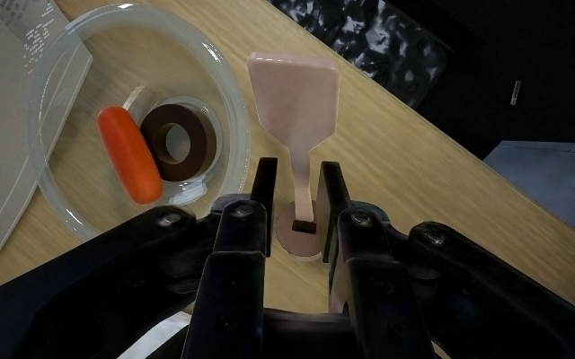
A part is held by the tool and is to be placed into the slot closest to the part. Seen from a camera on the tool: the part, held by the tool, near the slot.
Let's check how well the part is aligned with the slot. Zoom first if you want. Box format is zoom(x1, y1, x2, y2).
zoom(260, 170, 360, 270)
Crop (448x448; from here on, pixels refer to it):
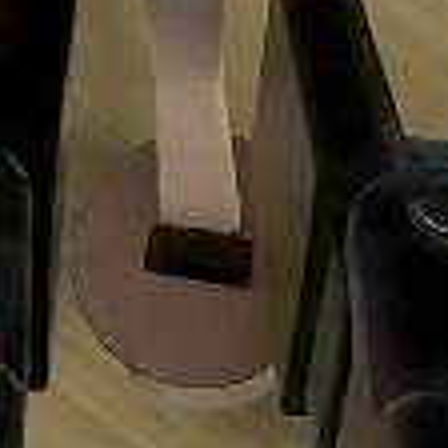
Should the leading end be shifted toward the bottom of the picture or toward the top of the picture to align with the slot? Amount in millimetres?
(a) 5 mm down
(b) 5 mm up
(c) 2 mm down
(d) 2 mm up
a
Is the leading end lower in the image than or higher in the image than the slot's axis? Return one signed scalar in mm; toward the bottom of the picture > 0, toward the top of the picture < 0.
-5
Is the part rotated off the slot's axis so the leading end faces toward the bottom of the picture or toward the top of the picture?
Down
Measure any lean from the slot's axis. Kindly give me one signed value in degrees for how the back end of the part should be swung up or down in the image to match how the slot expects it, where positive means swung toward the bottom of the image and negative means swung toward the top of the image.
+3°
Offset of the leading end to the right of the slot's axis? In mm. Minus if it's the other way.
0
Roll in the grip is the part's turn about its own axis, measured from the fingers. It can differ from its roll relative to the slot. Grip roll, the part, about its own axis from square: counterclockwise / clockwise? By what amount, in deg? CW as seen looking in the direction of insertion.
Clockwise, 6 degrees
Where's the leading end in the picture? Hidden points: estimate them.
(199, 219)
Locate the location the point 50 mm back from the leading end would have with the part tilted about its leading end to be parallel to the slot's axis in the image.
(187, 135)
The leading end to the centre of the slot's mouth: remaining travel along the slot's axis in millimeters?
Unclear when looking along the axis: roughly 0 to 15 mm. A look from the side would settle it.
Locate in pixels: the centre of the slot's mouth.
(199, 255)
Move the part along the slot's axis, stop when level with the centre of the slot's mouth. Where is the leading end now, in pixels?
(200, 225)
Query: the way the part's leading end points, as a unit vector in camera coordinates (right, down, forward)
[0.07, 0.36, 0.93]
